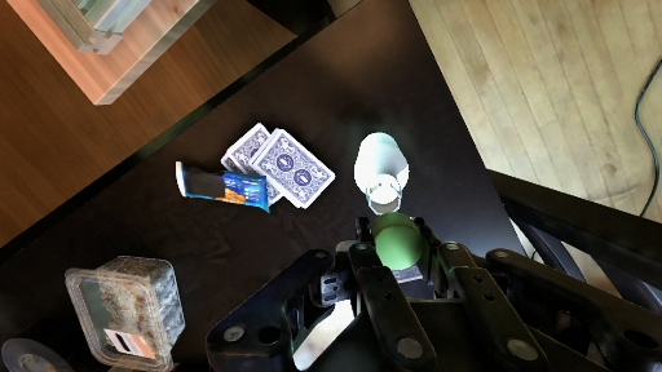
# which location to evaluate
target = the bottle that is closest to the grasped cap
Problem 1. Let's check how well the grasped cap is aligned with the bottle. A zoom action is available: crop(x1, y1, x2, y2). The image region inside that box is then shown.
crop(330, 140, 460, 270)
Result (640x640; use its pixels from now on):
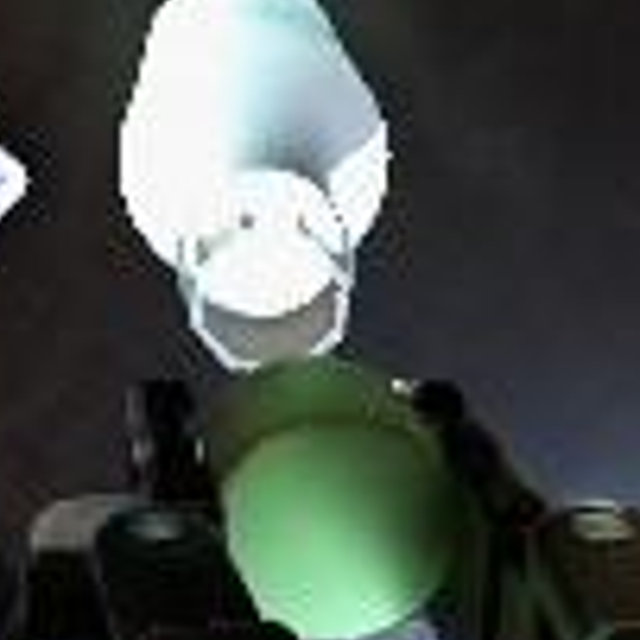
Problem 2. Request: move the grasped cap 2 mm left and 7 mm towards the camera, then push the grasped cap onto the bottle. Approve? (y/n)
No. Swing the grasped cap's tail end 7° left, pivoting on its leading end. Then make that move, and guide it straight on.
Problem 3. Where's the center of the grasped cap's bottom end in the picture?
(304, 464)
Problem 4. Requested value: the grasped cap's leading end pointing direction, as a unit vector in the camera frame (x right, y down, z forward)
[0.03, -0.29, 0.96]
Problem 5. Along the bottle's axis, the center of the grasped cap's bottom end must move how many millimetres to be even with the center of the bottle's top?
32 mm
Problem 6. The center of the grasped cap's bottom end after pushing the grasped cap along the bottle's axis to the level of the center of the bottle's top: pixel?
(288, 350)
